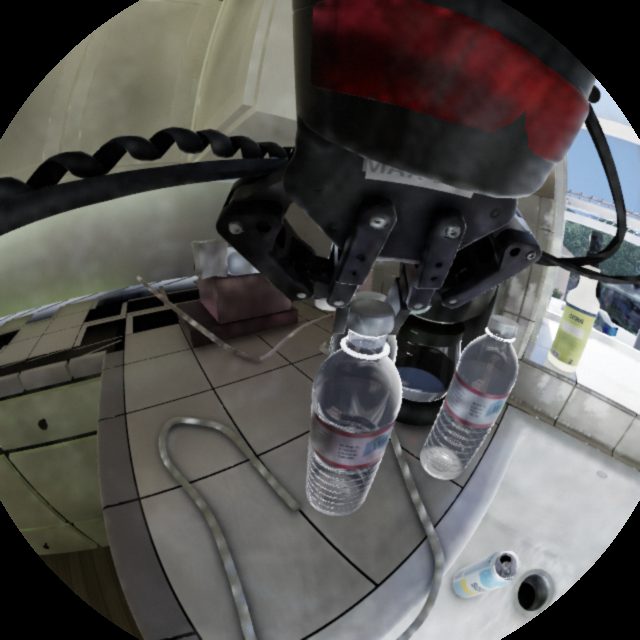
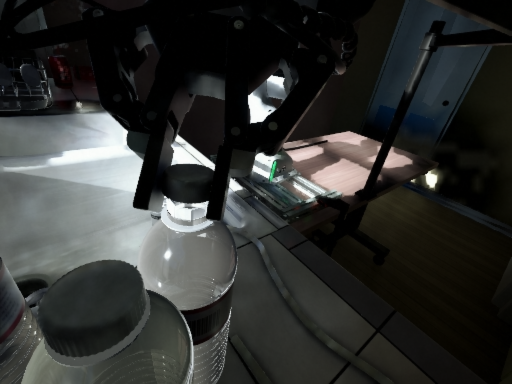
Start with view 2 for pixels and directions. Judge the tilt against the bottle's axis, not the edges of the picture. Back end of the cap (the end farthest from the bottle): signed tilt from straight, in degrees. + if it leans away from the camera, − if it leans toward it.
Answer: 5°

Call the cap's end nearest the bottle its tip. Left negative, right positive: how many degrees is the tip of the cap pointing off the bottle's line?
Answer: -3°

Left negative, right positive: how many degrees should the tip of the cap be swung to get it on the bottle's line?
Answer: 3°

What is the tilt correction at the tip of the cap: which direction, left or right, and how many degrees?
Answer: Right, 3°
